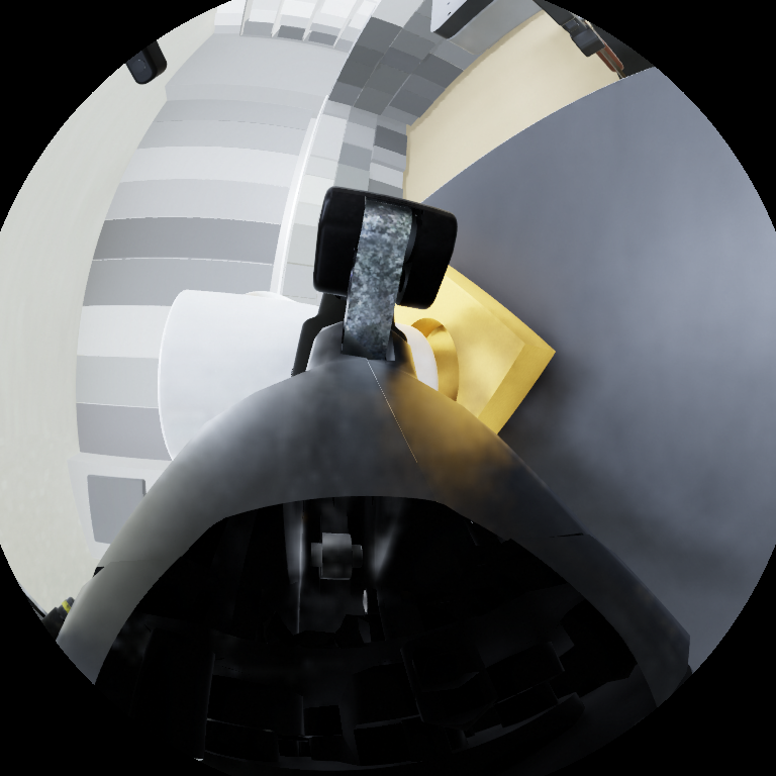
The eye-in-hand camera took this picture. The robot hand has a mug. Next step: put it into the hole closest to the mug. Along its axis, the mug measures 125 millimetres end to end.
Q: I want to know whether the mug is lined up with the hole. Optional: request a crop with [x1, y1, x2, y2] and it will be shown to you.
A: [120, 130, 540, 550]
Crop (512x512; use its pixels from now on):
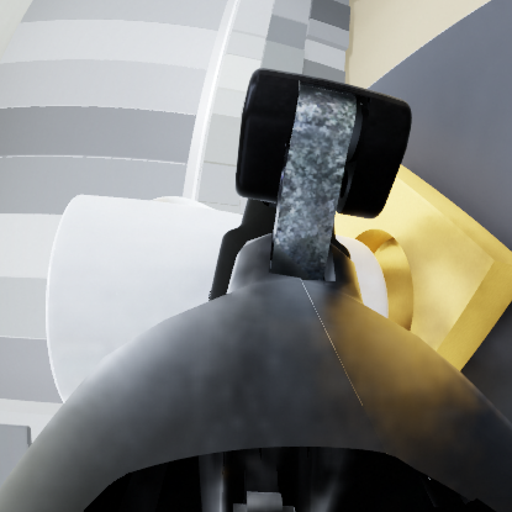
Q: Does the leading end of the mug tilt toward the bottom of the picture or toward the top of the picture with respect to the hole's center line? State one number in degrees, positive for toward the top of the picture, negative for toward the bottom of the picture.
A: 1
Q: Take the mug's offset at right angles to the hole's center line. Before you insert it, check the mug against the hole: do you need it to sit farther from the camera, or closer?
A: Closer
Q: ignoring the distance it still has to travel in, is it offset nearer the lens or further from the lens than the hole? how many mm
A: further from the lens, 3.5 mm
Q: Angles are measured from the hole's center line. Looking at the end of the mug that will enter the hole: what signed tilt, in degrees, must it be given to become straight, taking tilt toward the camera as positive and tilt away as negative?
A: 3°
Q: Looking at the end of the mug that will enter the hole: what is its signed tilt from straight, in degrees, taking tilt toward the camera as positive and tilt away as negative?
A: -3°
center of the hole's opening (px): (365, 303)
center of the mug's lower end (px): (346, 309)
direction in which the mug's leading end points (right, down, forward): [0.88, 0.02, 0.47]
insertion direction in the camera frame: [0.90, 0.04, 0.43]
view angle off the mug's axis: 59°
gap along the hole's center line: 8.7 mm
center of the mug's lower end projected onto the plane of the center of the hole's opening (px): (361, 310)
